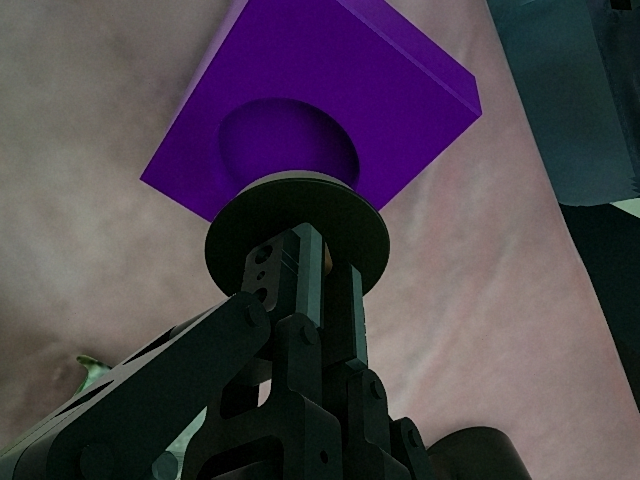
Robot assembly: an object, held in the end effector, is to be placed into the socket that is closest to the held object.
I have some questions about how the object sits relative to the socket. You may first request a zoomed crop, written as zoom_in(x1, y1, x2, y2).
zoom_in(160, 30, 500, 370)
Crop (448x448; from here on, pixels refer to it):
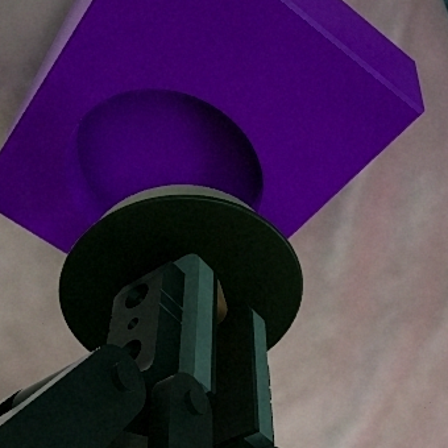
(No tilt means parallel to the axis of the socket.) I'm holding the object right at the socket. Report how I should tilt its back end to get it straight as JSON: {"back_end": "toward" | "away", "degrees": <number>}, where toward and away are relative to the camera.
{"back_end": "away", "degrees": 3}
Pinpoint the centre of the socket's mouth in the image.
x=162, y=182
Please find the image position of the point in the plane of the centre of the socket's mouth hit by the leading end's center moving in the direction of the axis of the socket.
x=201, y=184
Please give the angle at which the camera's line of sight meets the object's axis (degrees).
39°
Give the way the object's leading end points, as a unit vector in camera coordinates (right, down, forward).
[-0.07, -0.64, 0.77]
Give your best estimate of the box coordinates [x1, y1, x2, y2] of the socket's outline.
[64, 88, 262, 261]
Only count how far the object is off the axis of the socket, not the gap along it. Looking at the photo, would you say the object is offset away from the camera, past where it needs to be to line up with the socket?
No
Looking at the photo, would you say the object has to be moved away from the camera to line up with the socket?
Yes
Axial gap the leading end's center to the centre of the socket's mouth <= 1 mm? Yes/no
no
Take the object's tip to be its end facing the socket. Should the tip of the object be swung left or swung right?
It should be swung right.
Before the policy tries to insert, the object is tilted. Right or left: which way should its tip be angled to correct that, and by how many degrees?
Right, 11 degrees
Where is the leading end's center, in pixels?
x=180, y=264
